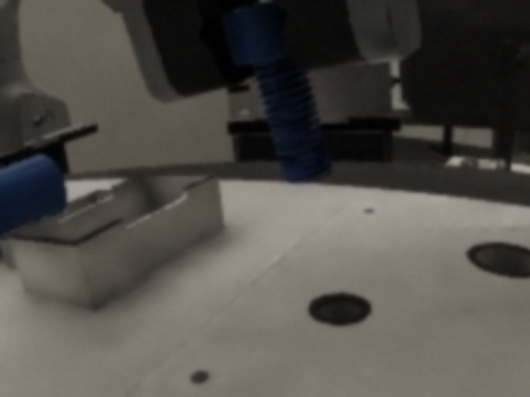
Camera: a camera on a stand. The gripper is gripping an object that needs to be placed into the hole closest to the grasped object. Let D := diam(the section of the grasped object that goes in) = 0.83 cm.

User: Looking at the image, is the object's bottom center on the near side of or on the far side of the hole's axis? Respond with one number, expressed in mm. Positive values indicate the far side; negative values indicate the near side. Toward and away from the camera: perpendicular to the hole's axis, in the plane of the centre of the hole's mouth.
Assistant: -6

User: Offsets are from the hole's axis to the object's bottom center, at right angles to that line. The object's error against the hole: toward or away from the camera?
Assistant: Toward
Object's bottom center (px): (308,175)
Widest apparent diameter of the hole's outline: 44 px
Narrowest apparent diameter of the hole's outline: 22 px
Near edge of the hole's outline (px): (340,319)
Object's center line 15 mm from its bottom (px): (286,88)
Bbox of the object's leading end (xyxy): [284, 166, 333, 185]
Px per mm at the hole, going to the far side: 2.5
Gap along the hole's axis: 29 mm
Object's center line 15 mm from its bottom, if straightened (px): (303,84)
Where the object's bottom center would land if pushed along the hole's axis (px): (317,325)
